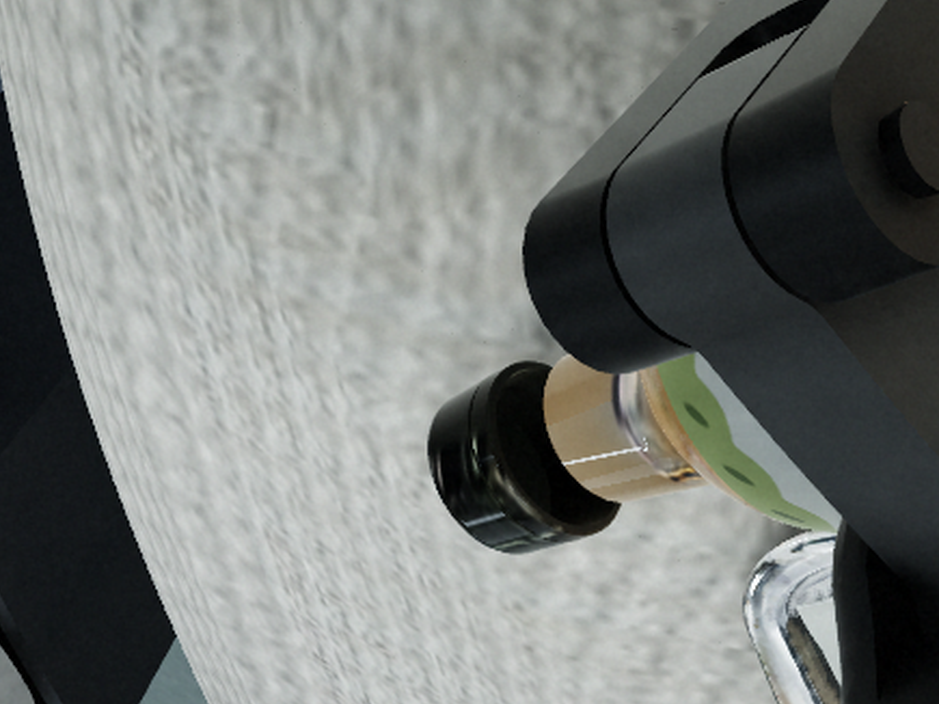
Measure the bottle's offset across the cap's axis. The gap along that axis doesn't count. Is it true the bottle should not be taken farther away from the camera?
No

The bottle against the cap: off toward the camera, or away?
toward the camera

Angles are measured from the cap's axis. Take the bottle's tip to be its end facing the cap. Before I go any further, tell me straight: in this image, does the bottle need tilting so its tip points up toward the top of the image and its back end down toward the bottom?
No

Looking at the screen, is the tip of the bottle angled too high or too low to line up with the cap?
Too high

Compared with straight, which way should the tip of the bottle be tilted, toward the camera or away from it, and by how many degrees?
Toward the camera, 6°
